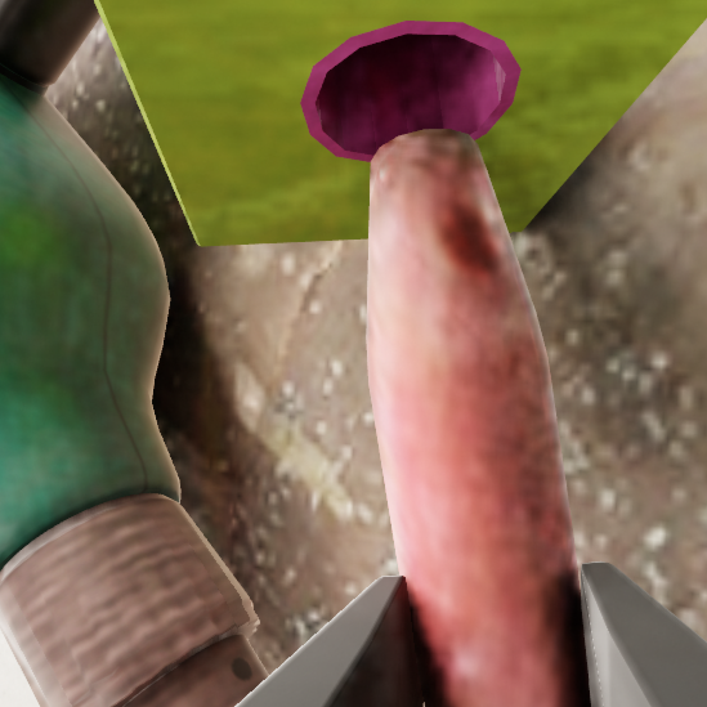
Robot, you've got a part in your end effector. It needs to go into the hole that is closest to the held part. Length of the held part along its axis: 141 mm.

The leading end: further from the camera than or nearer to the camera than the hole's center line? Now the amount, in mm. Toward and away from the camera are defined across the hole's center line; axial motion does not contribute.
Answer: further, 2.3 mm
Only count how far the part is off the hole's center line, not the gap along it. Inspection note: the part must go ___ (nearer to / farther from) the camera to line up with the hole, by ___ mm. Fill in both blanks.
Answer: Nearer to, 2.3 mm
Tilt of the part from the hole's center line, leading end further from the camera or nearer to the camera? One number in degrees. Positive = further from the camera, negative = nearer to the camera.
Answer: -1
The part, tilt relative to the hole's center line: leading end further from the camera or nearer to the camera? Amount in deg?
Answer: nearer, 1°
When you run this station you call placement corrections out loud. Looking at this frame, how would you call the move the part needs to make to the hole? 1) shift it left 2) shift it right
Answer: 1
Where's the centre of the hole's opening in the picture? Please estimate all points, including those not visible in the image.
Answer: (409, 105)
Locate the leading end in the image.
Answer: (423, 161)
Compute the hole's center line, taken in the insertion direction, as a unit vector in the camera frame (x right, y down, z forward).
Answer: [-0.13, -0.99, 0.06]
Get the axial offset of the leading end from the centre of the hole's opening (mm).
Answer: 5.3 mm
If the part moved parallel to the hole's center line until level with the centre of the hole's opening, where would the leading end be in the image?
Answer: (417, 116)
